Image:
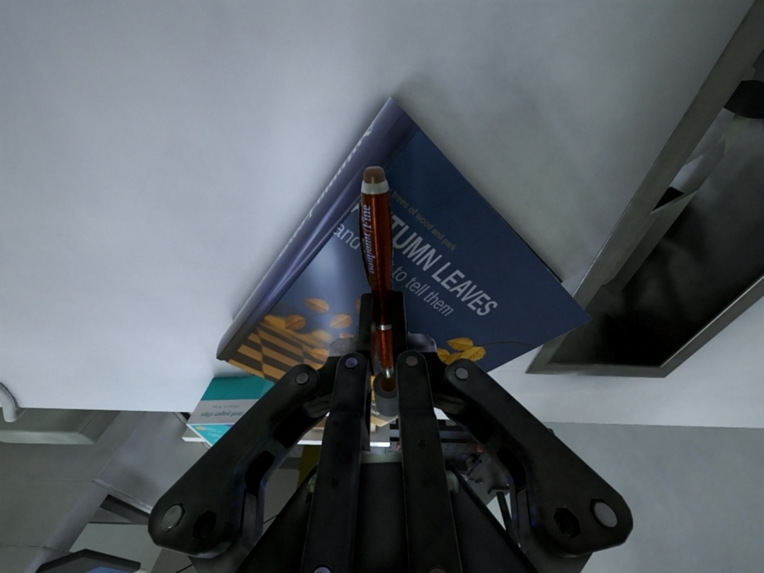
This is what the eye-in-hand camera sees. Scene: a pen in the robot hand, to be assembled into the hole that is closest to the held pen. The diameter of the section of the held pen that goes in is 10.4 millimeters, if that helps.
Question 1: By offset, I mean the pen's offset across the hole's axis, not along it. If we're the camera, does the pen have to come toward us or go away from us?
toward us
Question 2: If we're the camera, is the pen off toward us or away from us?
away from us
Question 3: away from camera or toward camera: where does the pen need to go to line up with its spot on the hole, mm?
toward camera, 4.1 mm
